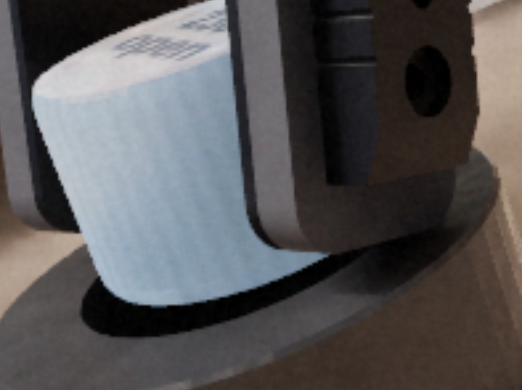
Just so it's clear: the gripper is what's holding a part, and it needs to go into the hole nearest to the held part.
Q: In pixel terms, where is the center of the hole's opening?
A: (245, 245)

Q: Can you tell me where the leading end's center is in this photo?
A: (257, 225)

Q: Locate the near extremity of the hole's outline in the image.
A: (268, 306)

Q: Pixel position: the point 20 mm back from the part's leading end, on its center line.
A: (191, 55)

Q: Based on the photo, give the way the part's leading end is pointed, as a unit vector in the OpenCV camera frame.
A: [0.27, 0.89, 0.36]

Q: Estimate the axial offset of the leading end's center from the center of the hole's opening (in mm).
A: 1 mm

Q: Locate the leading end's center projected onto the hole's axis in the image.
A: (241, 235)

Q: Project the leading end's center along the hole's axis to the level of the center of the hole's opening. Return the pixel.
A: (261, 235)

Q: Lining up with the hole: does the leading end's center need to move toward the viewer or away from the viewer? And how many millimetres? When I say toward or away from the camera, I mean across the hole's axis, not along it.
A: toward, 1 mm
